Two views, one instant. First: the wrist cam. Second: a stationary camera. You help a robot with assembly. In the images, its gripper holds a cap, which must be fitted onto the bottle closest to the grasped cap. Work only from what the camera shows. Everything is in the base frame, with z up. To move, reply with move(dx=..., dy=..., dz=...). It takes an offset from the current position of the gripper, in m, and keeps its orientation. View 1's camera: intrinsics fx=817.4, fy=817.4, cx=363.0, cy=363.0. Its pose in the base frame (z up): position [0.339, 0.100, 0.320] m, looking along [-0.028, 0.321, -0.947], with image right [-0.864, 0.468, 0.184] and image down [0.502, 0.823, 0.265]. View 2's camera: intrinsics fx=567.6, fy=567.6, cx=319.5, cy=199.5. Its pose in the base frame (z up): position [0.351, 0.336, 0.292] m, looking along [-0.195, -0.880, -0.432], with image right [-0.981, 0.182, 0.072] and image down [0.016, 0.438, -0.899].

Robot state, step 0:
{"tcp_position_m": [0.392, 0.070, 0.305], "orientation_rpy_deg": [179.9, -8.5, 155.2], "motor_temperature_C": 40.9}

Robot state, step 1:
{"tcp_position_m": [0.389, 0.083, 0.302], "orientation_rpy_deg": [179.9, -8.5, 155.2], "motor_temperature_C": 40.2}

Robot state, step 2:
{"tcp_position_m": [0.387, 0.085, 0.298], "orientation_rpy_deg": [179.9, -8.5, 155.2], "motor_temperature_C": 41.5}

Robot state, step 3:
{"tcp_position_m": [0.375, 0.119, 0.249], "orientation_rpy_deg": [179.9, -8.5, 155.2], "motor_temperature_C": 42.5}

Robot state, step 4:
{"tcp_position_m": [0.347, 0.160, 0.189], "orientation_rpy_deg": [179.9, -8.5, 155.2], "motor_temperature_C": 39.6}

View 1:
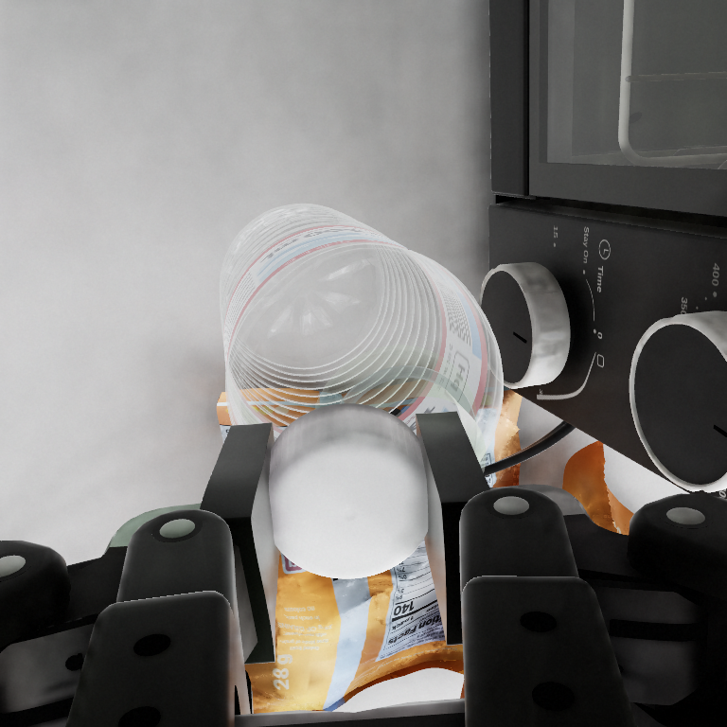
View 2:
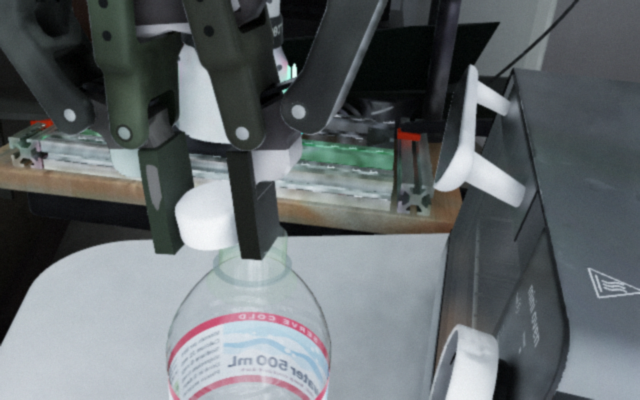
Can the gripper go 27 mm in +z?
move(dx=0.000, dy=0.000, dz=0.027)
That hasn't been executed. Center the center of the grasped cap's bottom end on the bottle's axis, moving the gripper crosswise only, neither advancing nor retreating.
move(dx=-0.012, dy=0.005, dz=0.000)
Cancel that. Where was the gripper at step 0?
[0.392, 0.070, 0.305]
